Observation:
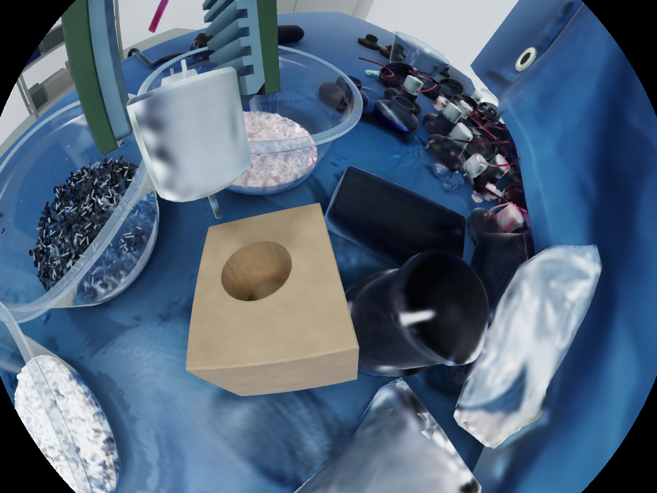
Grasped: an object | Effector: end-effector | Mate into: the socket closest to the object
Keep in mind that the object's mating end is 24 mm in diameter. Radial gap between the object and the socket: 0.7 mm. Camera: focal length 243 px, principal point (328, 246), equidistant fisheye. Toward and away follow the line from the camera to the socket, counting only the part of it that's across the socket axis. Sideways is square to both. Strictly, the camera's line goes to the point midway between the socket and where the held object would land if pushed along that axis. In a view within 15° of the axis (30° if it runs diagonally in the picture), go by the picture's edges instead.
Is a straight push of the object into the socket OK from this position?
Not yet. Tilt the object's rear end 4 deg left, pivoting on its leading end. Move the object 2.9 mm right. Then slide it straight in.

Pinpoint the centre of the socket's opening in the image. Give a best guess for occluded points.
(255, 268)

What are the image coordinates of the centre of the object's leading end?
(219, 216)

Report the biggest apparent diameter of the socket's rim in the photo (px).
75

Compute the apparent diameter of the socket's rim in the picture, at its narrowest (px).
55

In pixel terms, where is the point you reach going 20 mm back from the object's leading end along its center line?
(196, 147)

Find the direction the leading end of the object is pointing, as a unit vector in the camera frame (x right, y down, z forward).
[0.02, 0.71, 0.71]

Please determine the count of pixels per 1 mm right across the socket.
3.0

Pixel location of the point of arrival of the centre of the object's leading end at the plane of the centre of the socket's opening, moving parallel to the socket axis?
(247, 272)

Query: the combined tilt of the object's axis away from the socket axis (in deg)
4

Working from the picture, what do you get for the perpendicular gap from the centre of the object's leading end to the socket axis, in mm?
2.9
